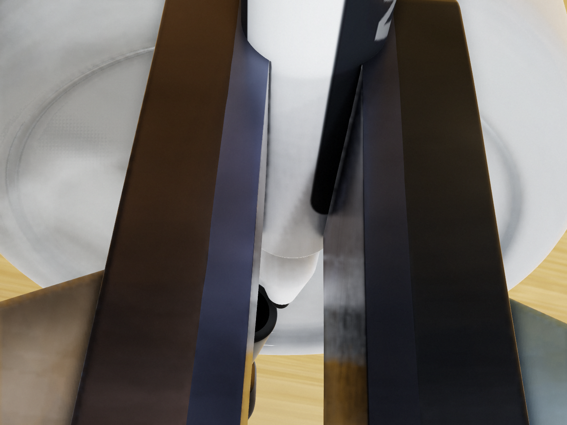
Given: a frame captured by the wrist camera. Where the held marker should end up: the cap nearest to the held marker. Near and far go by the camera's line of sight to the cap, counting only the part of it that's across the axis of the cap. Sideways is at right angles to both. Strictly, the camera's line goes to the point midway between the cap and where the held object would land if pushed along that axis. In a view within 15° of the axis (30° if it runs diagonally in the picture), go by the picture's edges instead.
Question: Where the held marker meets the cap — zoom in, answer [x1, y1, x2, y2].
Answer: [140, 80, 420, 360]
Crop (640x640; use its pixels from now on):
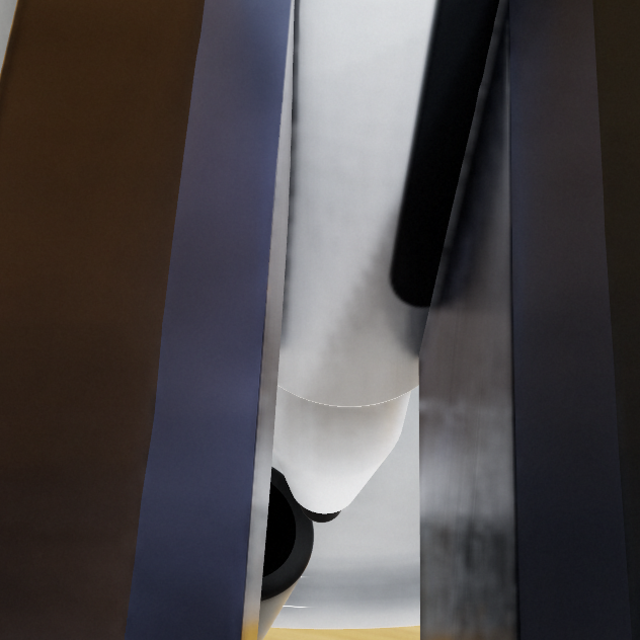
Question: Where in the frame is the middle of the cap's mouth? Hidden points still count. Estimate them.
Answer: (235, 523)
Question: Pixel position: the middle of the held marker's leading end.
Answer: (320, 515)
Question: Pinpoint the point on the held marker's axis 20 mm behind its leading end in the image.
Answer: (342, 325)
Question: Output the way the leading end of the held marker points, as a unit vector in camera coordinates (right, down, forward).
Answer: [-0.06, 0.54, 0.84]
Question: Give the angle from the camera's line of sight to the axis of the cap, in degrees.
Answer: 30
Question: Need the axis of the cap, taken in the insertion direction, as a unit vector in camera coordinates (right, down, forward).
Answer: [-0.27, 0.57, 0.77]
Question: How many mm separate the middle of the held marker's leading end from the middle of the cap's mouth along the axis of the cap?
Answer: 5.8 mm
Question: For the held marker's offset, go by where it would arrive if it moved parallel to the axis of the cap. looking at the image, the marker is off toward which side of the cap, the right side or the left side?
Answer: the right side
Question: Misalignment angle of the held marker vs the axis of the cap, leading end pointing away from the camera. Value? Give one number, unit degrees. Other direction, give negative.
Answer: 8
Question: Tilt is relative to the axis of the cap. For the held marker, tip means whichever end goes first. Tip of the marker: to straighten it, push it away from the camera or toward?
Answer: Toward
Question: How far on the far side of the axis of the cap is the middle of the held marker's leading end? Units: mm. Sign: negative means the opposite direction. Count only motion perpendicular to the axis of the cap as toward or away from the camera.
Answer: -0.3
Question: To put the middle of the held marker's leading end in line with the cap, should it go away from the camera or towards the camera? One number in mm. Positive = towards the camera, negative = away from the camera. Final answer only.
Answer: -0.3
